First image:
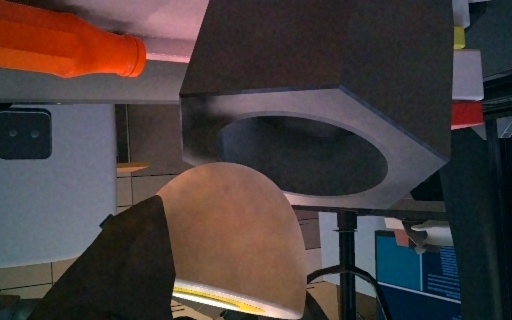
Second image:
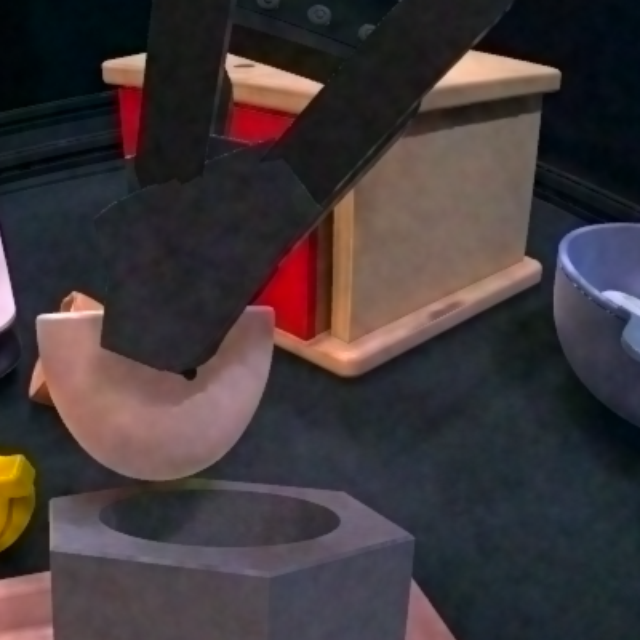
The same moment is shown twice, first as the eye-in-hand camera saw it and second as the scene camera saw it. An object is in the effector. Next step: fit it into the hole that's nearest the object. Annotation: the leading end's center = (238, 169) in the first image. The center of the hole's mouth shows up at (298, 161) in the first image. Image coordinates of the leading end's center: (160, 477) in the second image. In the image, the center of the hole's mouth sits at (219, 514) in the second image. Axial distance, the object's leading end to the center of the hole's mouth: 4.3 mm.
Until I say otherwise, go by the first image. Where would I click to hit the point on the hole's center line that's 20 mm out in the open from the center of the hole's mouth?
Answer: (282, 246)
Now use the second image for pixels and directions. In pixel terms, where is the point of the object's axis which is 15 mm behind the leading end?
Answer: (157, 391)
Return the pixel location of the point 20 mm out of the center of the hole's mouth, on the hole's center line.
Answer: (222, 391)
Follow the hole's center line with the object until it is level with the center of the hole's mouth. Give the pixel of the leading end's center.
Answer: (160, 502)
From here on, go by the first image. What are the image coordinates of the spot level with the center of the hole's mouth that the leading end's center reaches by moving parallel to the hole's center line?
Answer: (242, 152)
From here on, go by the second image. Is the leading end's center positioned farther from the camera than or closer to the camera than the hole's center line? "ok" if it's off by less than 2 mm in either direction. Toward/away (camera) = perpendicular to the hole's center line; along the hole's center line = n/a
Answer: farther
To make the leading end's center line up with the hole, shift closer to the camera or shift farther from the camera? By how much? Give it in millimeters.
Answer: closer, 8.4 mm
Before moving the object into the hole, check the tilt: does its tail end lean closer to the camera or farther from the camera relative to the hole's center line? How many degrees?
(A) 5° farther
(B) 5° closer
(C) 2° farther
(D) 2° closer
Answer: D
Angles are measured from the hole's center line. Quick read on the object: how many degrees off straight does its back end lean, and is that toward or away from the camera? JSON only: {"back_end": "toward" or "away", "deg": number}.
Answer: {"back_end": "toward", "deg": 2}
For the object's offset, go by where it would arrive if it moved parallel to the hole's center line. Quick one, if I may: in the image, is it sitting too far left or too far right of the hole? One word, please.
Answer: left
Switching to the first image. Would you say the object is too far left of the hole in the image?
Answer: Yes
